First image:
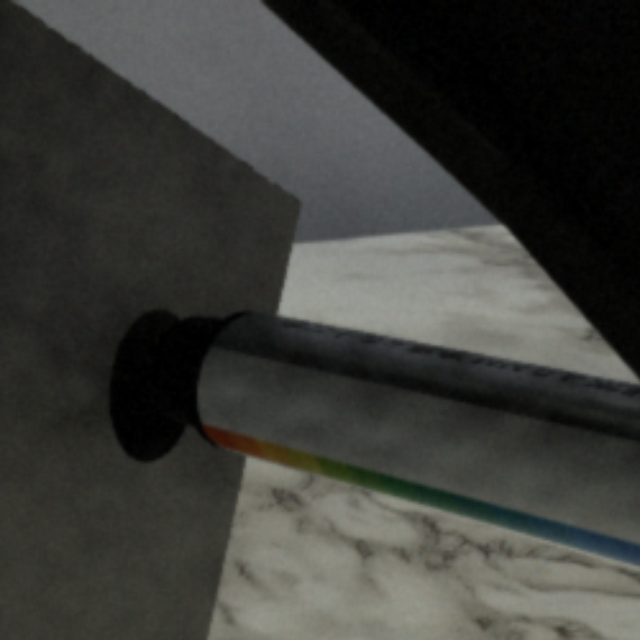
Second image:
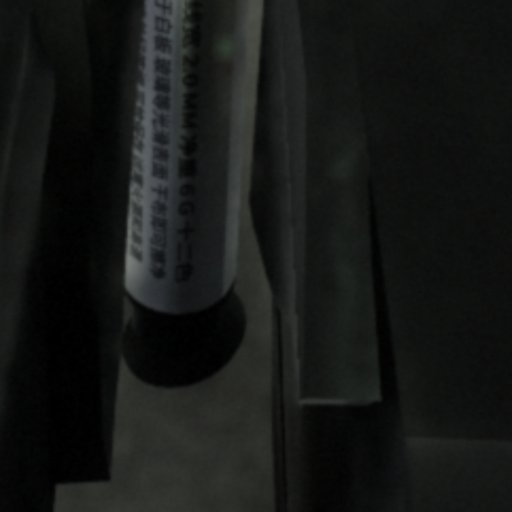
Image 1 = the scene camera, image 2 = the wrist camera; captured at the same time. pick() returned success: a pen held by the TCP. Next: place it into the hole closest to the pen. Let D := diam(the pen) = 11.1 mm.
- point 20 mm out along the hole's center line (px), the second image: (131, 191)
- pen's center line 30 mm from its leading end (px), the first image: (475, 437)
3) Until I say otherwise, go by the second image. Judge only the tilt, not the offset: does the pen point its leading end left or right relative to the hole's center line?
left
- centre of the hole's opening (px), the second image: (183, 331)
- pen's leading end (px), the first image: (186, 368)
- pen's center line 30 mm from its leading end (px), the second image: (183, 86)
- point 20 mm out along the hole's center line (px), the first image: (368, 409)
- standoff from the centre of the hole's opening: 3.5 mm
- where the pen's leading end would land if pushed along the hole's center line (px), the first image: (152, 365)
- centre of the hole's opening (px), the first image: (154, 386)
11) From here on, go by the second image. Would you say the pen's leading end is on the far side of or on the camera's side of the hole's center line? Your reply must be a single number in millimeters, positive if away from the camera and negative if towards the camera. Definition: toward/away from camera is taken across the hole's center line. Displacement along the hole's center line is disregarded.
-1.9
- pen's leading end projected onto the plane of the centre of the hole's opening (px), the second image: (185, 347)
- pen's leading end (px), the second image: (176, 323)
